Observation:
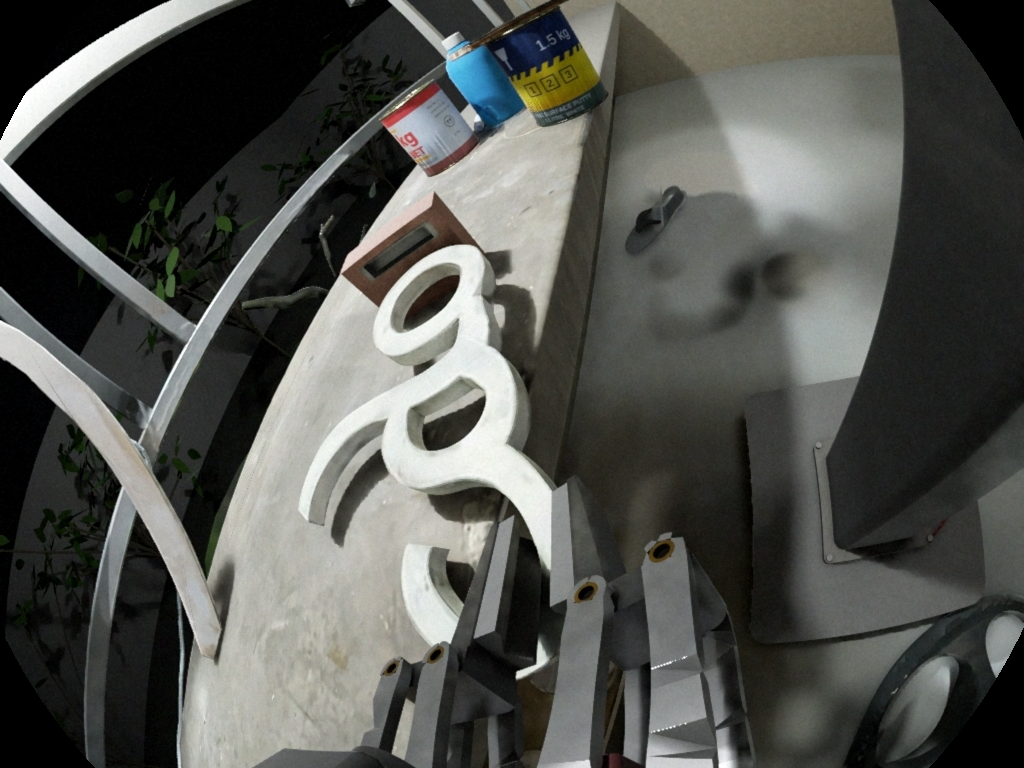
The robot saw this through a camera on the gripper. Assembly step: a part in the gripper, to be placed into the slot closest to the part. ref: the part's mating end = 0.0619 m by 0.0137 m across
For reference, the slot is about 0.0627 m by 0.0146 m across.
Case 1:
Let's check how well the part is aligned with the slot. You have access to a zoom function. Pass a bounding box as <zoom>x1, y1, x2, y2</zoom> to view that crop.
<zoom>170, 120, 560, 510</zoom>
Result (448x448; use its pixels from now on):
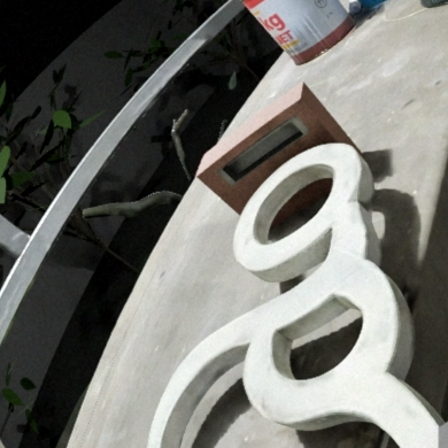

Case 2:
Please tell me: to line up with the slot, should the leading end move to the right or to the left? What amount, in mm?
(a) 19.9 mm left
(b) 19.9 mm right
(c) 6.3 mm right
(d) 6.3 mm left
a

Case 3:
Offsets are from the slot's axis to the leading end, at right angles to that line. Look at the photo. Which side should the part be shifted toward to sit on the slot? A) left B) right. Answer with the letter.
A

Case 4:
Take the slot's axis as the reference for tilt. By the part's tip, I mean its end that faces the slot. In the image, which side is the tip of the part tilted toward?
Left

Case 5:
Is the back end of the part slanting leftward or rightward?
It slants rightward.

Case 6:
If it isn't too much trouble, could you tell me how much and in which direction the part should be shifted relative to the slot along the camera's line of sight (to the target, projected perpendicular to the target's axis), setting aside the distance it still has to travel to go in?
7.5 mm toward the camera
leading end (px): (286, 172)
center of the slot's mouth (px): (261, 151)
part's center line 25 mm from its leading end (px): (290, 193)
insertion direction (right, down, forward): [-0.11, -0.77, 0.63]
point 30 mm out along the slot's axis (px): (255, 176)
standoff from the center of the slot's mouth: 9.0 mm
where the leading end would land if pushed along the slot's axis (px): (287, 165)
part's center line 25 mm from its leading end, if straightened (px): (283, 194)
